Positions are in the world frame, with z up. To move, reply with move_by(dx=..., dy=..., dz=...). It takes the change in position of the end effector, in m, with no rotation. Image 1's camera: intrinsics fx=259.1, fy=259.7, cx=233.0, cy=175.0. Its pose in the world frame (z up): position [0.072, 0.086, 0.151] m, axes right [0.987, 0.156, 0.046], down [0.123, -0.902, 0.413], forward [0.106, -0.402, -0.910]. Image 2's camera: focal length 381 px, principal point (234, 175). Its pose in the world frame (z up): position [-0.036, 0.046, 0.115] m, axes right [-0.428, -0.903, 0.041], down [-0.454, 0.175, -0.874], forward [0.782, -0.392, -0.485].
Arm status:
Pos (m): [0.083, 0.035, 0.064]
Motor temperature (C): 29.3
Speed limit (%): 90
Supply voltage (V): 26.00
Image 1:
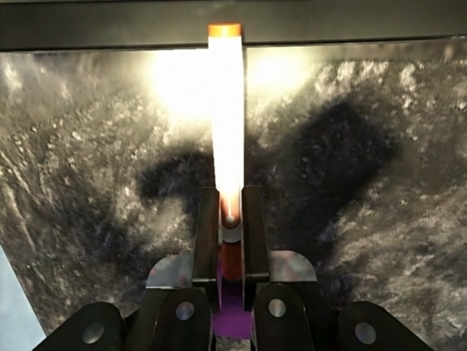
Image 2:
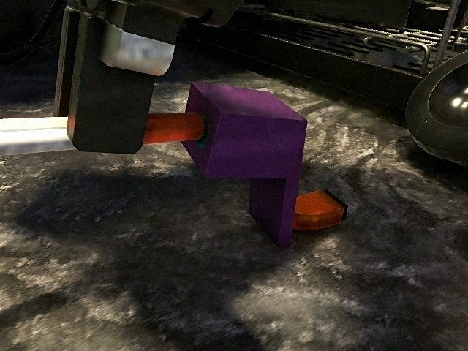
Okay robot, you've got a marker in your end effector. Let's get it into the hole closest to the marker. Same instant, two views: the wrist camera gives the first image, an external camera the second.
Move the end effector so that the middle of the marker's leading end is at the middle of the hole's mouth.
move_by(dx=0.000, dy=-0.002, dz=-0.002)
